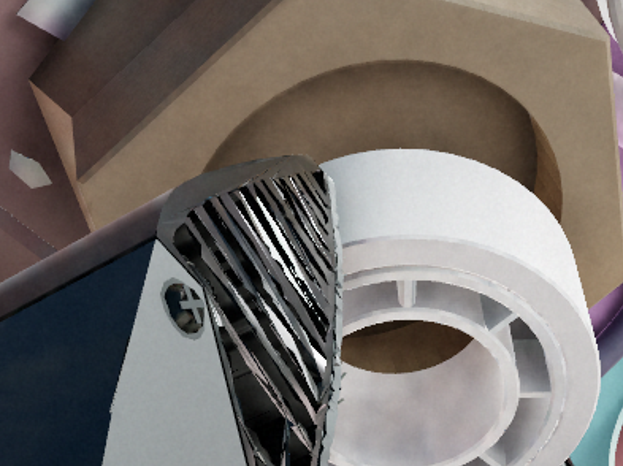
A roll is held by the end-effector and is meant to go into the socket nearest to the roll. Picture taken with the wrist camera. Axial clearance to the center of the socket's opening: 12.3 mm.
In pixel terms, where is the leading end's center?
(396, 302)
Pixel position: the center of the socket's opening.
(378, 235)
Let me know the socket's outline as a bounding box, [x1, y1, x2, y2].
[182, 60, 561, 385]
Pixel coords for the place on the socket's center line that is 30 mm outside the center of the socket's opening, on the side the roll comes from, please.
(428, 361)
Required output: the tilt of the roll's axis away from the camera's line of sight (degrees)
38
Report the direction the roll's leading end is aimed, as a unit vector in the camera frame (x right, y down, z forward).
[-0.07, -0.61, 0.79]
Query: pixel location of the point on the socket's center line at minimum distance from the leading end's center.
(397, 283)
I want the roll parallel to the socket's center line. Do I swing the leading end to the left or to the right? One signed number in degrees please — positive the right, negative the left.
-10
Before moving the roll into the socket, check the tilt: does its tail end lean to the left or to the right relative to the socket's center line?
left
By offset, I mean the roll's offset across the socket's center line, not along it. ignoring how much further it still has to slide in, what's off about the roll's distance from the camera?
it's too far
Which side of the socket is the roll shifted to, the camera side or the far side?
The far side, 3 mm.
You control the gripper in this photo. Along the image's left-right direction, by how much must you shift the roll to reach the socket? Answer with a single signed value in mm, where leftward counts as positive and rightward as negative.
-1 mm
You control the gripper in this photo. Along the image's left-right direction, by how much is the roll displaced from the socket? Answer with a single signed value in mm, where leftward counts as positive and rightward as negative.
+1 mm
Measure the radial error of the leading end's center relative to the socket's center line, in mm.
3
